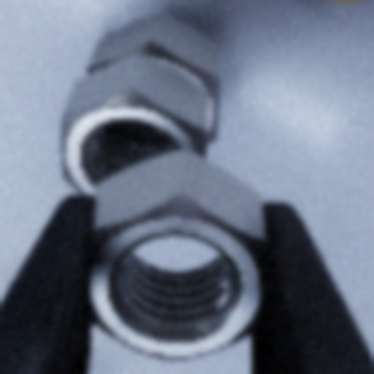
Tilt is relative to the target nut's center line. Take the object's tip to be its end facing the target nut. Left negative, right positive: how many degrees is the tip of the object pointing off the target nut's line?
-4°

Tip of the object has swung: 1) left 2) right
1

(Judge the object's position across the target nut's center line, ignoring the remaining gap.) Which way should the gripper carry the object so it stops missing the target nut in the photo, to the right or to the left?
It should carry it to the left.

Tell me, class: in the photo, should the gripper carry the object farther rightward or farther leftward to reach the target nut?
It should carry it farther leftward.

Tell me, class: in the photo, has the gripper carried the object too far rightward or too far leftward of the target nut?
It has carried it too far rightward.

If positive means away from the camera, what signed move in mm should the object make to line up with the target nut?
+1.6 mm

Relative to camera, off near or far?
Near

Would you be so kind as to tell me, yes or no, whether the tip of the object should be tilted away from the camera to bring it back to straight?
No

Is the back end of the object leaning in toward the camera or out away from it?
toward

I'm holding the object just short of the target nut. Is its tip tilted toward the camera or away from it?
Away from the camera.
